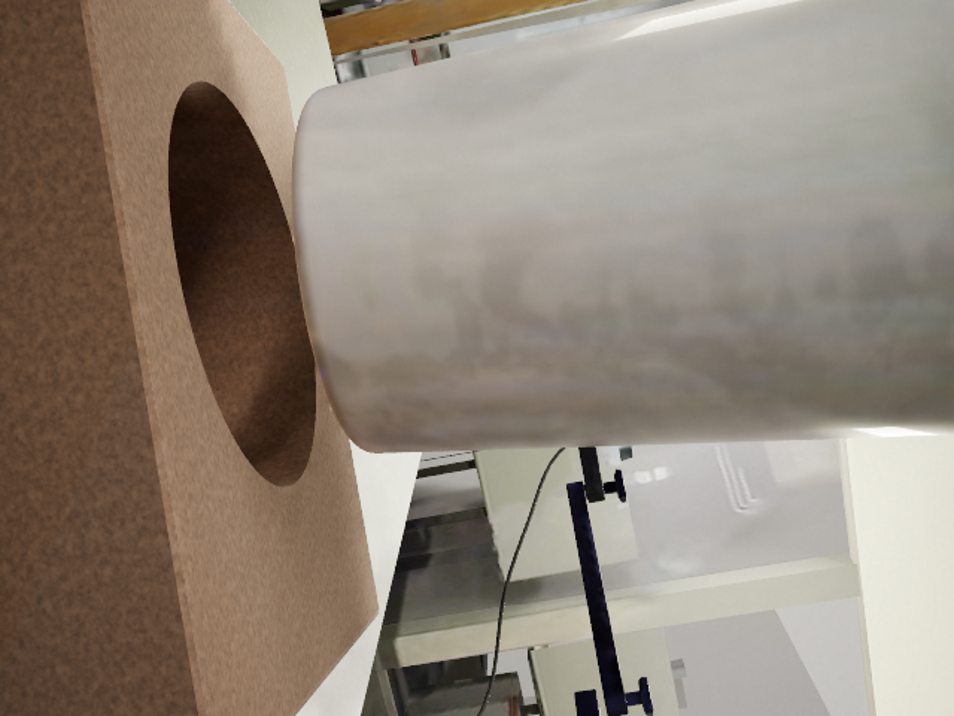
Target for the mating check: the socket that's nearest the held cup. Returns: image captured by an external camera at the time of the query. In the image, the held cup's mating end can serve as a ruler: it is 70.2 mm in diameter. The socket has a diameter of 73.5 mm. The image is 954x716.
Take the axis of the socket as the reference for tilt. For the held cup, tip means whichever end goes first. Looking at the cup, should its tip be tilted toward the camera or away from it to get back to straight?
toward

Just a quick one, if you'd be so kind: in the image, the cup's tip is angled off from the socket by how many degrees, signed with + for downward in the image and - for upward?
-4°

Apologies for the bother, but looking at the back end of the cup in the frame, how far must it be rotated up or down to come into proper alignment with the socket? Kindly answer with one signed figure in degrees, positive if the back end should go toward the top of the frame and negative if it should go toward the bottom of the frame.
+4°

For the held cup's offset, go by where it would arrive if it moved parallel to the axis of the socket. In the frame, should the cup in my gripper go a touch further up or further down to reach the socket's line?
up

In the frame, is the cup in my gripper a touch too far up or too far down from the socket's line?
down
